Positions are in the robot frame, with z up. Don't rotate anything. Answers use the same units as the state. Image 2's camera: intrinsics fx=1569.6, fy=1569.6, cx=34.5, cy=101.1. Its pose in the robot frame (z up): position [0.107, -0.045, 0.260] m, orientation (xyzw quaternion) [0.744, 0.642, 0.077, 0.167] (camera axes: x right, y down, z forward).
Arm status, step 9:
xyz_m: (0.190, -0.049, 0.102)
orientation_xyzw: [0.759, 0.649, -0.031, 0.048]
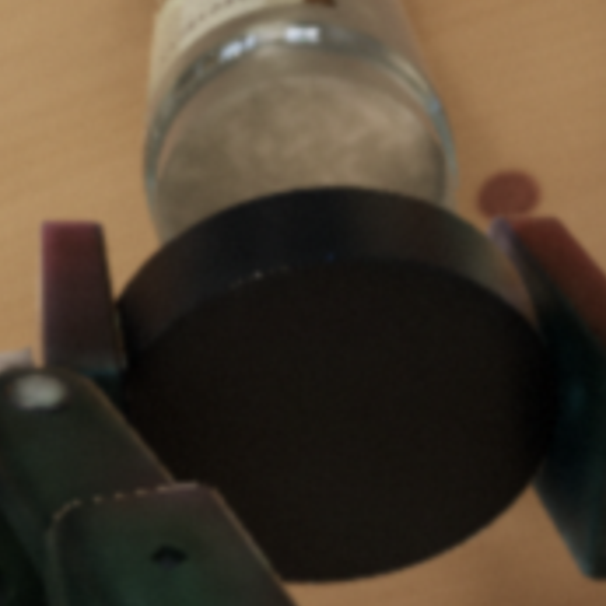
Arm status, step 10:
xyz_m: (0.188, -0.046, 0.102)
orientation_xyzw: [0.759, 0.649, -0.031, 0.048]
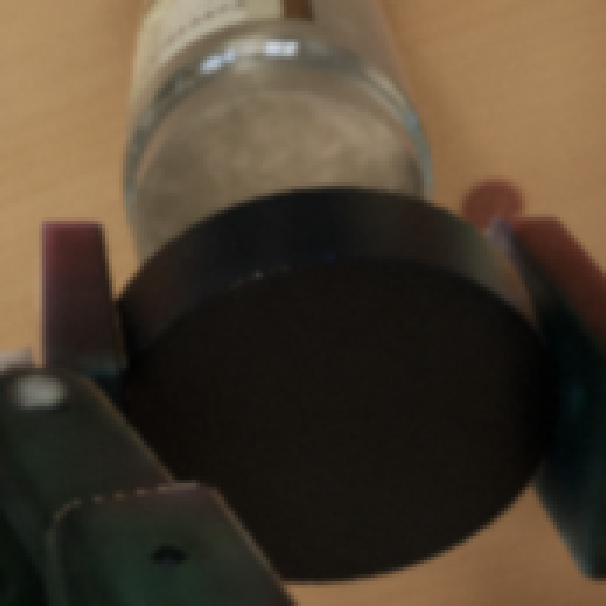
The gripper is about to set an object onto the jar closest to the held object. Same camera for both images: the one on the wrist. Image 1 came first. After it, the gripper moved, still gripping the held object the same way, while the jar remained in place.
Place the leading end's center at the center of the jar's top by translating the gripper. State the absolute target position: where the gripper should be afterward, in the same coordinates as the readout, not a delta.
(0.188, -0.048, 0.071)
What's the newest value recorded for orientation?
[0.759, 0.649, -0.031, 0.048]
